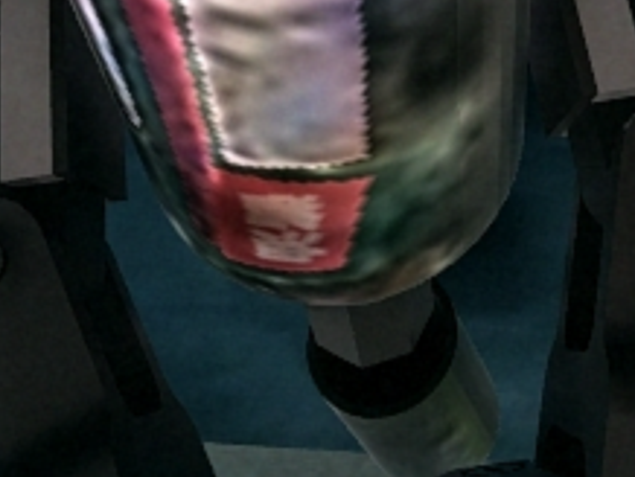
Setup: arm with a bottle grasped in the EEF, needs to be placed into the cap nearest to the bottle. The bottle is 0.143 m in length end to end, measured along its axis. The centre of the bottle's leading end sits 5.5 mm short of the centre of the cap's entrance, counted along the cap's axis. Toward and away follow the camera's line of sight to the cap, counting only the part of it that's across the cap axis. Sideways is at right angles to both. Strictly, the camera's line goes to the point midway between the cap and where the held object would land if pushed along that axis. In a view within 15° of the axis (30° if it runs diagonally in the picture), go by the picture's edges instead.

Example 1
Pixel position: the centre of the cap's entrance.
(380, 336)
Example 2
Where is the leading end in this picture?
(368, 302)
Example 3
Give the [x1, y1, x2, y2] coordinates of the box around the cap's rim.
[315, 273, 446, 407]
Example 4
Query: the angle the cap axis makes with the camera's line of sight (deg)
31°
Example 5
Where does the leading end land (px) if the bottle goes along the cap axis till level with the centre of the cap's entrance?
(378, 317)
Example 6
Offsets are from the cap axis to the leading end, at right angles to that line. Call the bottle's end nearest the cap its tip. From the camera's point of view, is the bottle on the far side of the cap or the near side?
The far side
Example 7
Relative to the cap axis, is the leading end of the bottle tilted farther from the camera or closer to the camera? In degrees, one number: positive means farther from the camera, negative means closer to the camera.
9
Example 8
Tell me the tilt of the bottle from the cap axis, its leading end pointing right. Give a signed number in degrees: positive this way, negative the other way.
-10
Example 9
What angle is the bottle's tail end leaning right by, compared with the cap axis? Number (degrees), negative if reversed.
10
